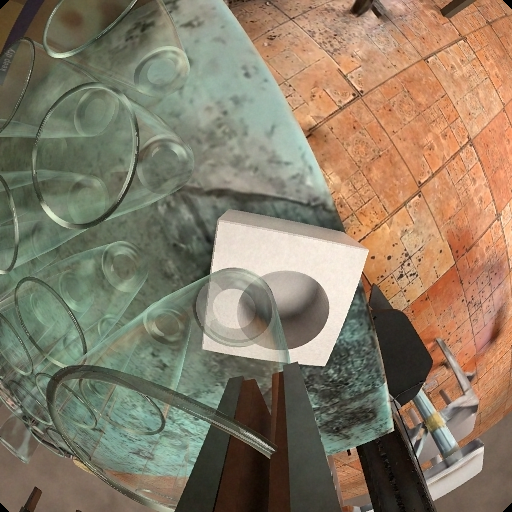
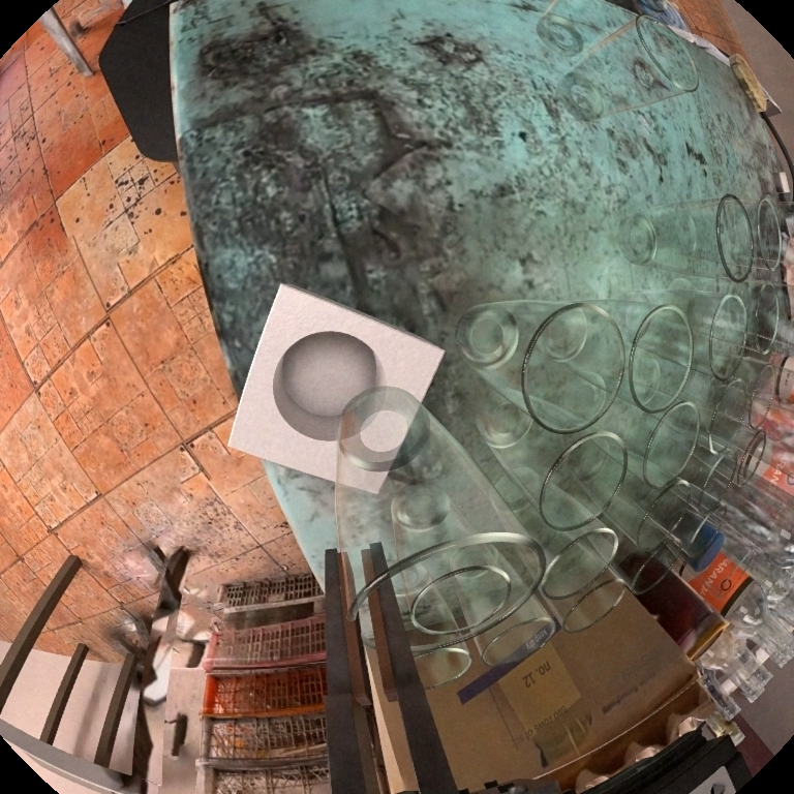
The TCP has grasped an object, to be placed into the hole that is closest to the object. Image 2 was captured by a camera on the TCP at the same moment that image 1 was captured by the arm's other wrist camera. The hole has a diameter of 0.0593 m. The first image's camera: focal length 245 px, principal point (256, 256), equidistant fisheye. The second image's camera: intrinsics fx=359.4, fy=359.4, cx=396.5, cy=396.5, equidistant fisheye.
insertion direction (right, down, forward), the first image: [0.02, -0.30, 0.95]
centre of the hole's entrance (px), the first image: (283, 314)
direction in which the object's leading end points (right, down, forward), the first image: [0.10, -0.18, 0.98]
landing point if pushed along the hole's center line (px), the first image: (237, 297)
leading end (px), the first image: (235, 305)
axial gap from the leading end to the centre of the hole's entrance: 10.7 mm
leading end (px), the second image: (381, 426)
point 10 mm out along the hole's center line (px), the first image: (285, 322)
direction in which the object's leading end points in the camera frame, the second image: [-0.23, -0.43, 0.87]
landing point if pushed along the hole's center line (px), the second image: (378, 418)
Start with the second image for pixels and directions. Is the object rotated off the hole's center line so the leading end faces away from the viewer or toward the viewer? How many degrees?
toward, 9°
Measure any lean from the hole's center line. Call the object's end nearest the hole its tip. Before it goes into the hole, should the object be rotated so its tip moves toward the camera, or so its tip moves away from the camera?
It should be rotated so its tip moves away from the camera.
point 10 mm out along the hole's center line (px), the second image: (329, 394)
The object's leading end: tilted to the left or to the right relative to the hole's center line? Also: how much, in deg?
left, 1°
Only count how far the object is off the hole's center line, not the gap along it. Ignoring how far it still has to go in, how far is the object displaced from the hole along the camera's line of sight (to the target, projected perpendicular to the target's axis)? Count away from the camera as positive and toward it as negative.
+22.8 mm
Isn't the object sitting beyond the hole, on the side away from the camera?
Yes
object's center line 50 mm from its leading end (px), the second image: (406, 488)
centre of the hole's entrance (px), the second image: (329, 388)
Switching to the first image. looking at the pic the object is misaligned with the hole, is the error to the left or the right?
to the left
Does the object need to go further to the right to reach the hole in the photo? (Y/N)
Y
